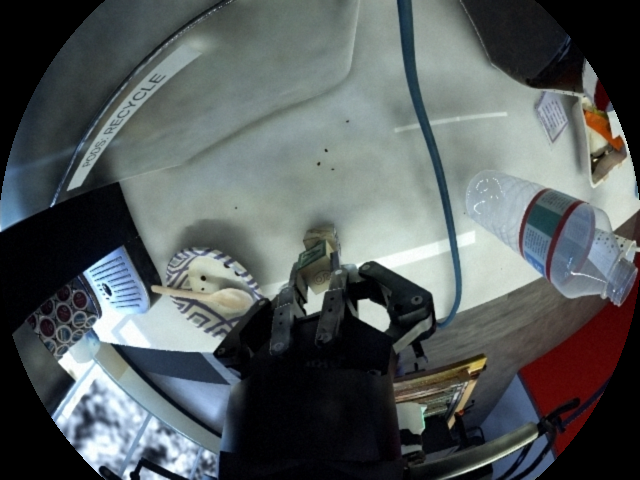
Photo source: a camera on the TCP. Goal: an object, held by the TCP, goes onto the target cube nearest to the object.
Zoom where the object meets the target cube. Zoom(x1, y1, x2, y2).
zoom(250, 210, 350, 310)
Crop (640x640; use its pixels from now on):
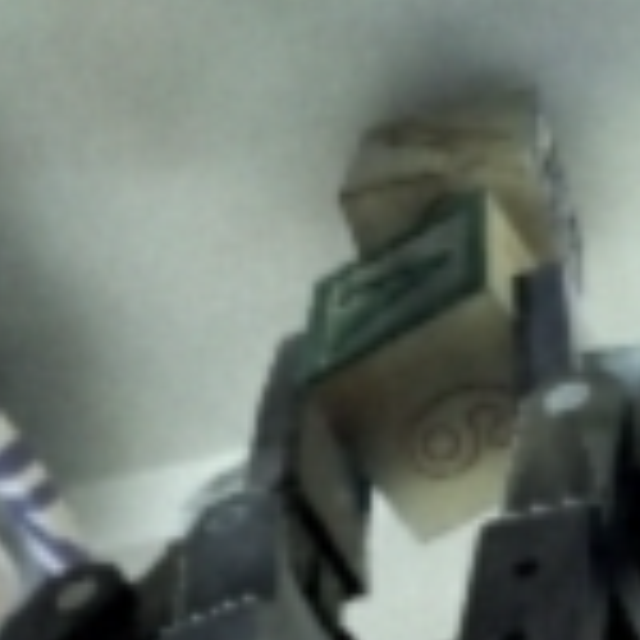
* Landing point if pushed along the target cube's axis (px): [455, 295]
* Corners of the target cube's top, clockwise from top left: [335, 193], [534, 146], [585, 327], [395, 368]
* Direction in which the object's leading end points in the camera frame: [0.02, -0.41, 0.91]
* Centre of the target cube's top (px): [462, 262]
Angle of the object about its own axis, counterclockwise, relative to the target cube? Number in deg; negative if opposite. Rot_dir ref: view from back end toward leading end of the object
16
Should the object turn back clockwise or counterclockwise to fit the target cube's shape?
clockwise
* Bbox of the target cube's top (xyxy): [335, 146, 585, 368]
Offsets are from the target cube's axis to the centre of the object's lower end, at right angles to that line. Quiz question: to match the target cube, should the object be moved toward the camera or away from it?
Toward it
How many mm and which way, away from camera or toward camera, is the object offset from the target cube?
5.8 mm away from the camera.
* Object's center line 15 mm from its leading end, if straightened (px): [444, 363]
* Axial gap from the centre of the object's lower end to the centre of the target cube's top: 5.4 mm
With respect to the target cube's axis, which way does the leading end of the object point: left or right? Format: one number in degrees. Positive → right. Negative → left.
-3
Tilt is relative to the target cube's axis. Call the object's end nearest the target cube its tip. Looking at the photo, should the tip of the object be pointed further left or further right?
It should be pointed further right.
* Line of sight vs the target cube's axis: 27 degrees
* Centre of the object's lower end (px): [452, 312]
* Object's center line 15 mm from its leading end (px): [450, 364]
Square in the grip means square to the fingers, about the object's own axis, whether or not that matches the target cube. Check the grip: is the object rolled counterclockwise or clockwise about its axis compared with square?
Counterclockwise
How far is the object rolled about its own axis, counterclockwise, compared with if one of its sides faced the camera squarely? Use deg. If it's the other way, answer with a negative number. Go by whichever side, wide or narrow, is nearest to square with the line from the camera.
34
